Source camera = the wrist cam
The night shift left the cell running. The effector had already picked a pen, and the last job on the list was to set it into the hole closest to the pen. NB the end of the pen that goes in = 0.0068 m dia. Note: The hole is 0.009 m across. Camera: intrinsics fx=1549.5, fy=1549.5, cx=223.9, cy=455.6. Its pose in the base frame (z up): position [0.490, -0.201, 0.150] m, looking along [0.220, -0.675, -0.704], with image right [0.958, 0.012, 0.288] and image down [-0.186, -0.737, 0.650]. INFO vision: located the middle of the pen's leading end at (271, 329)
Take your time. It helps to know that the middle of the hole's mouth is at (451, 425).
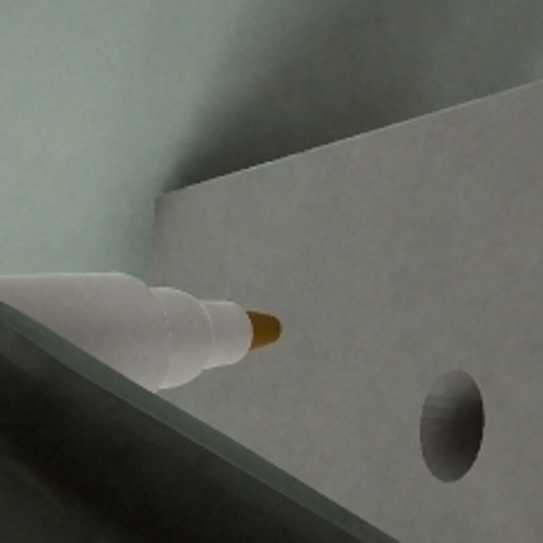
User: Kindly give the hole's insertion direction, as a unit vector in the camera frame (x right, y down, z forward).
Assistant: [0.90, 0.07, 0.43]
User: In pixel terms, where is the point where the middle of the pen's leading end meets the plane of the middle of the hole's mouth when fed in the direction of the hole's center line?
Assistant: (461, 351)
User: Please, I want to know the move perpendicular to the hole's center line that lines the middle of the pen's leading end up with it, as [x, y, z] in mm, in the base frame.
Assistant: [-1.7, -4.8, 3.1]
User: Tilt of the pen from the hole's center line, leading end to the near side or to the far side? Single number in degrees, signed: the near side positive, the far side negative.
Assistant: -28.2
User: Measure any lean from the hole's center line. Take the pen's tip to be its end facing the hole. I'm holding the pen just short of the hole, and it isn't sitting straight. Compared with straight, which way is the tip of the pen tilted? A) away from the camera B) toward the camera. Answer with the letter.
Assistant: A
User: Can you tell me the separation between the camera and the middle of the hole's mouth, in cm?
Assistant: 12.3 cm
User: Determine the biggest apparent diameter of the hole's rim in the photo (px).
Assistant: 114 px
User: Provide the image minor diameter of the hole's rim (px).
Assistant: 64 px
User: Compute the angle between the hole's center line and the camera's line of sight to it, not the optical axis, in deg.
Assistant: 56.3°
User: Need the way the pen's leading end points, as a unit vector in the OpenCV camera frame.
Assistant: [0.60, -0.11, 0.79]
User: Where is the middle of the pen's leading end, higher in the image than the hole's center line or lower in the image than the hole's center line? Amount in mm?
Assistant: higher, 5.9 mm
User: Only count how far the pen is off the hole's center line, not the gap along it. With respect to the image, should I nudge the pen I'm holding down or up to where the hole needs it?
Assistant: down
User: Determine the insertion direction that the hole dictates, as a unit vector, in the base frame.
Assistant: [0.94, -0.33, 0.00]
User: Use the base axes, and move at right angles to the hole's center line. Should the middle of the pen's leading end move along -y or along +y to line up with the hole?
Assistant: -y
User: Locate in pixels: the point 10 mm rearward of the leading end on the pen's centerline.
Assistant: (187, 336)
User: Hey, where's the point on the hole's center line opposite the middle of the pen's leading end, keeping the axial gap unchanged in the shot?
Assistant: (261, 408)
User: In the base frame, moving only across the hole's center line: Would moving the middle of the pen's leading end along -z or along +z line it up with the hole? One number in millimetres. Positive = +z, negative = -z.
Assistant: 3.1
